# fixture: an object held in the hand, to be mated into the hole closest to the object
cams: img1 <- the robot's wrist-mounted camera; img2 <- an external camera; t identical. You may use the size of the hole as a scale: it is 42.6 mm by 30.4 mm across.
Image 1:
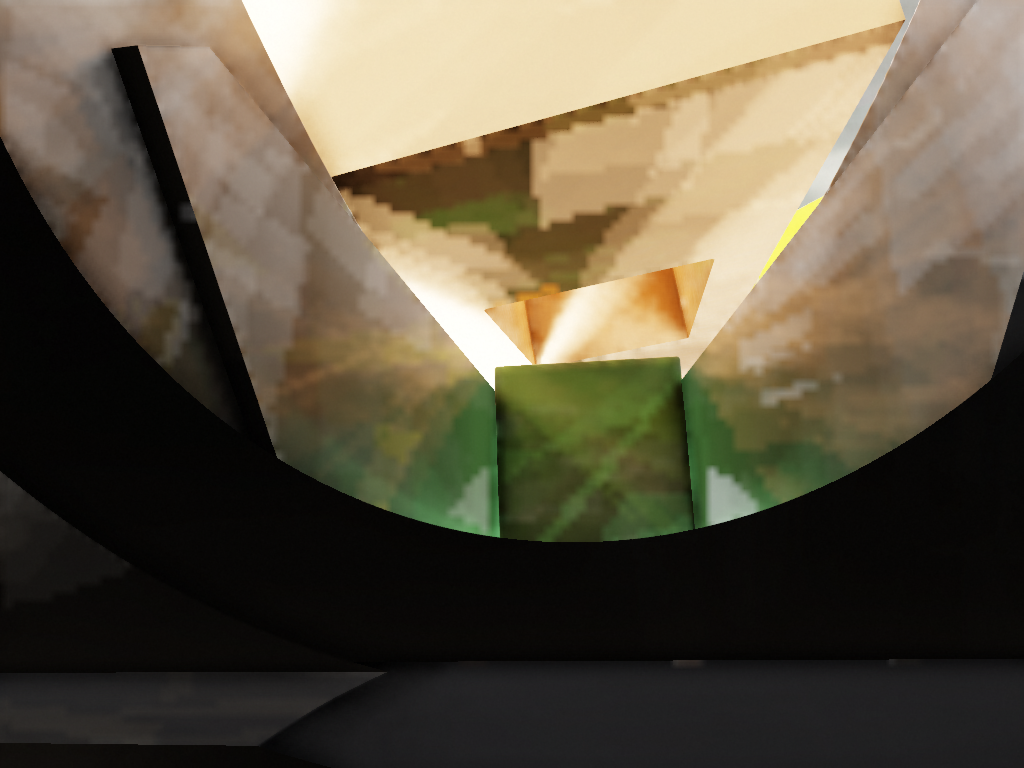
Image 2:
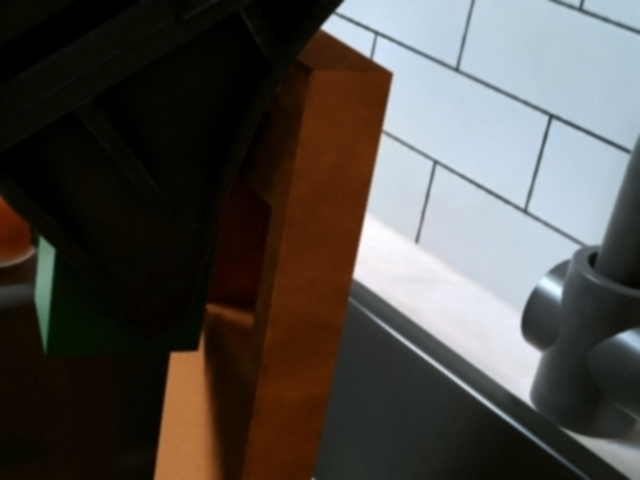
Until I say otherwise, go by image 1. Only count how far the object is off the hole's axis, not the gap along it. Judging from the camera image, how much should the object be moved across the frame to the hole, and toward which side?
5 mm toward the right
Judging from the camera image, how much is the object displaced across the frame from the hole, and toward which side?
5 mm toward the left
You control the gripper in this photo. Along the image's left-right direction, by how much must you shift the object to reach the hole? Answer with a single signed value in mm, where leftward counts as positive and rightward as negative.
-5 mm
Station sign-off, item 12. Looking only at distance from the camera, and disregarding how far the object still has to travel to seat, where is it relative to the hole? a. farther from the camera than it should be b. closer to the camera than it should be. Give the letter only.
a
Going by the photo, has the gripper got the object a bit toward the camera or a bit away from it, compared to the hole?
A bit away from the camera, 4 mm.
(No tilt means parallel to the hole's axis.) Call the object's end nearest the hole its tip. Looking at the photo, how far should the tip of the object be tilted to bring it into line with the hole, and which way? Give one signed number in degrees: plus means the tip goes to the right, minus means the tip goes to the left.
-7°
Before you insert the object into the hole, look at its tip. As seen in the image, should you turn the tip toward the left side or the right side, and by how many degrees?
The left side, 7 degrees
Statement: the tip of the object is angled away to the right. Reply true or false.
true
